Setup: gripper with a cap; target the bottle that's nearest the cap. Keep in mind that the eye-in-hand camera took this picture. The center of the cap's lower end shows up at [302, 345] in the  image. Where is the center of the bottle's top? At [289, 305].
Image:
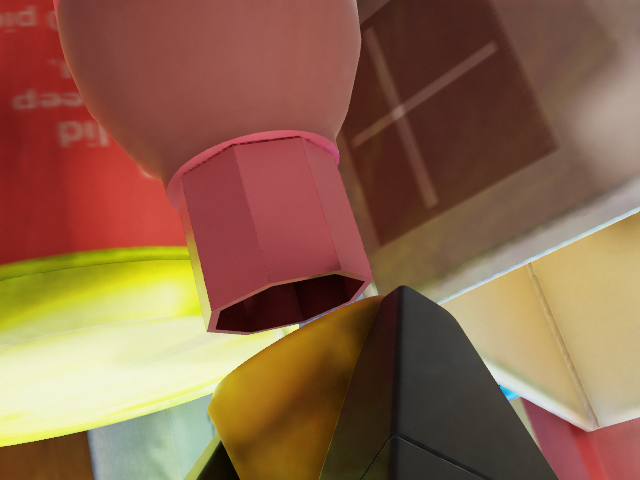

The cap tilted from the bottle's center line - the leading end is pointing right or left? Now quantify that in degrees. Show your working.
Leading end at [302, 345]
10 mm back along its center line: [334, 404]
If it were straight, that would be at [320, 409]
The difference has a component of 15.0 px right
At about 6.7 px/mm, that's 15.0 / 6.7 = 2.2 mm
Its back end leans asin(2.2 / 10) = 13° that way, so its leading end points left
=> 13° left
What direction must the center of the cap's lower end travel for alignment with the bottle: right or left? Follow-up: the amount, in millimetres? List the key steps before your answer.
Leading end at [302, 345], bottle at [289, 305]
Gap along the axis ≈ 7.7 mm
Pushed straight on, it lands at [290, 299]
Its miss has a component of 2.0 px right
Scale that way ≈ 6.23 px/mm
Offset = 2.0 / 6.23 = 0.3 mm
=> 0.3 mm left
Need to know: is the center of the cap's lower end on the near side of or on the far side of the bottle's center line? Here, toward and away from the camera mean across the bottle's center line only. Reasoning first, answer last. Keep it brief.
Leading end at [302, 345], bottle at [289, 305]
Gap along the axis ≈ 7.7 mm
Pushed straight on, it lands at [290, 299]
Its miss has a component of 6.1 px to the near side
Scale that way ≈ 1.68 px/mm
Offset = 6.1 / 1.68 = 3.6 mm
=> Near side
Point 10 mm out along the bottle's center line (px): [305, 364]
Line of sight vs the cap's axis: 81°
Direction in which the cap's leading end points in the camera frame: [-0.48, -0.83, 0.28]
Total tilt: 13°
